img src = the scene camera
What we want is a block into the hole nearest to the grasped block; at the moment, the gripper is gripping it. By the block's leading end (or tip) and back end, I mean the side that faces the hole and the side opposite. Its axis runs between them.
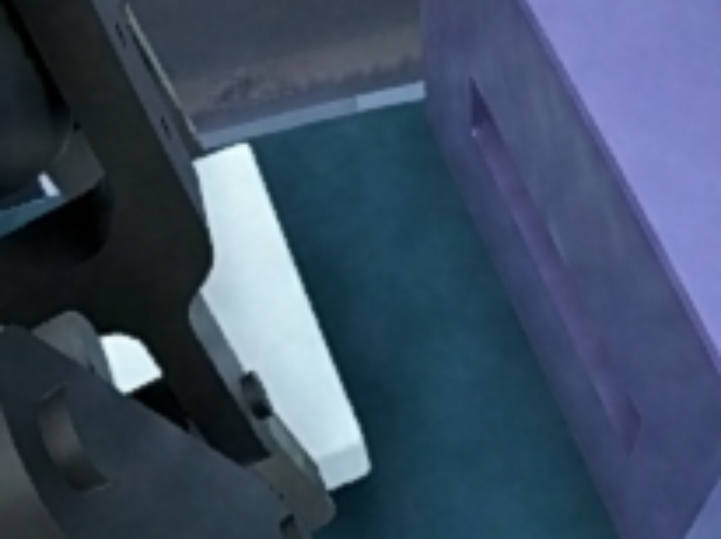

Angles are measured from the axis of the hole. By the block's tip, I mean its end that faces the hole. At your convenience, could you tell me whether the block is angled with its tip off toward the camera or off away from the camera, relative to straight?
Away

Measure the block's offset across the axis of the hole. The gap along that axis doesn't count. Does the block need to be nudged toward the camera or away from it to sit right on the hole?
Toward it

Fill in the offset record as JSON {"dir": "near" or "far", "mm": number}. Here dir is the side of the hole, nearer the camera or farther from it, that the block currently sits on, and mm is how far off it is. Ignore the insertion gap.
{"dir": "far", "mm": 23.0}

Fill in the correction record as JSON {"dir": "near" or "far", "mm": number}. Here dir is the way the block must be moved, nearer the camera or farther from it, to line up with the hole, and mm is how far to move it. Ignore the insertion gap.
{"dir": "near", "mm": 23.0}

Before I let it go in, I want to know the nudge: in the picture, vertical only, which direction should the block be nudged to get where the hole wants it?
Down
